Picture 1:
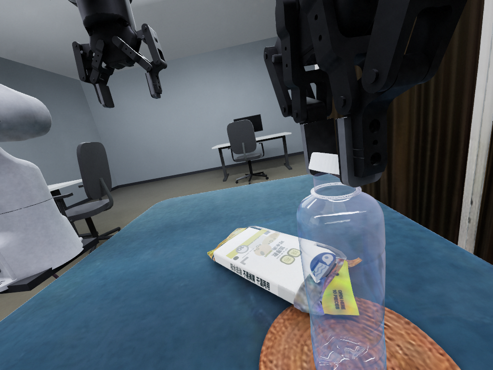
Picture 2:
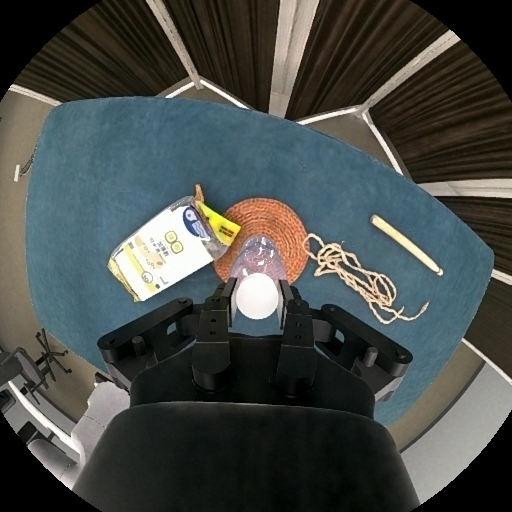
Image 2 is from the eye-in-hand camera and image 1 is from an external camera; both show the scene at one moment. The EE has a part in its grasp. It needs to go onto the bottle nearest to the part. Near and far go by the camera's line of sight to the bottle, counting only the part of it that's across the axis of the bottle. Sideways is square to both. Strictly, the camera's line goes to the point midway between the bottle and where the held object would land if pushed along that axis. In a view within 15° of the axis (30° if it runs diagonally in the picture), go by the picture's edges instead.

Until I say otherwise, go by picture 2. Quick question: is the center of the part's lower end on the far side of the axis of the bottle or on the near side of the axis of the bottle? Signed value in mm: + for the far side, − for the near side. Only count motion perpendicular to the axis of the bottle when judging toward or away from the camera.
0.0
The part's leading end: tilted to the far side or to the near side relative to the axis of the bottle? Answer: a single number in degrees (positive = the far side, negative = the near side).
+18.8
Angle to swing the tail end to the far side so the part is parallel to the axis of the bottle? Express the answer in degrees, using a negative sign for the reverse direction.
+18.8
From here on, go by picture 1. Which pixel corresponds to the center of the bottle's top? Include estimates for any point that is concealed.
[334, 189]
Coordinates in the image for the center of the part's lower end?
[333, 172]
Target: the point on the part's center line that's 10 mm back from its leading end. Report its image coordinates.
[337, 156]
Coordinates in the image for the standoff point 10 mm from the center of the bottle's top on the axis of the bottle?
[333, 174]
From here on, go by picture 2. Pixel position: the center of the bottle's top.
[257, 291]
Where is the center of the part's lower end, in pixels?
[257, 296]
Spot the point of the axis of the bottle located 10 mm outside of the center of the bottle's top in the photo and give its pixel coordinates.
[257, 296]
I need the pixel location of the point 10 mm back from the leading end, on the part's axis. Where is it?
[257, 298]
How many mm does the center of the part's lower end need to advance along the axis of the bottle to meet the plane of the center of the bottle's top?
11.5 mm
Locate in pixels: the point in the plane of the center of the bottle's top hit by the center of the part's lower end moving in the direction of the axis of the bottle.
[257, 291]
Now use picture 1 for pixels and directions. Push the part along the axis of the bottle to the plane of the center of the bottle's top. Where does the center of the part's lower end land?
[335, 189]
